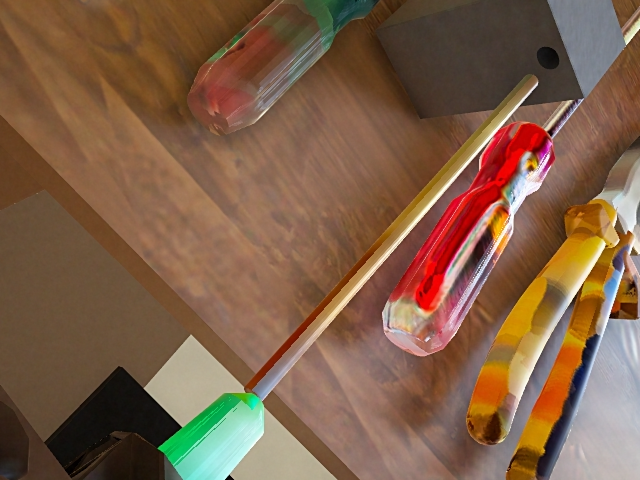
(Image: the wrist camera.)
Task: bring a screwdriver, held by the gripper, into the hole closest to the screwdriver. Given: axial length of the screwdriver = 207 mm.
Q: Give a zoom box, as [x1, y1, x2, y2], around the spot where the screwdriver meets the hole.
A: [480, 20, 610, 150]
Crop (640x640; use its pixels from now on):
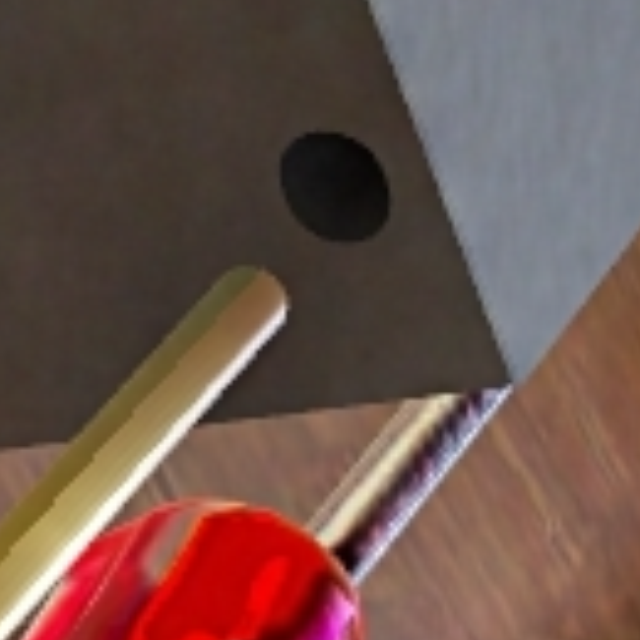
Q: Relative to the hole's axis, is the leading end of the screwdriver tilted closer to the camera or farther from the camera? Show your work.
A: If it were straight, the screwdriver would be seen about 42° from end-on
It's seen about 35° from end-on
Its back end leans 42 - 35 = 7° closer to the camera, so its leading end points farther from the camera
Answer: Farther
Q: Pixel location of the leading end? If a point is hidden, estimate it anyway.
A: x=254, y=297
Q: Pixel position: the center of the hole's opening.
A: x=334, y=188
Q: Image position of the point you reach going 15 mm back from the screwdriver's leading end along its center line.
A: x=139, y=411
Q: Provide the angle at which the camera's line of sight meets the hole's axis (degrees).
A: 40
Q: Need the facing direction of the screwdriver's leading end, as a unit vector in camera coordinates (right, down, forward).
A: [0.61, -0.57, 0.55]
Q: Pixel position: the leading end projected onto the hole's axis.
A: x=250, y=288
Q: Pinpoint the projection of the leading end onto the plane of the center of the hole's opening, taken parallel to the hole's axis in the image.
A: x=338, y=197
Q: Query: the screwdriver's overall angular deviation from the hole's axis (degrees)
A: 8
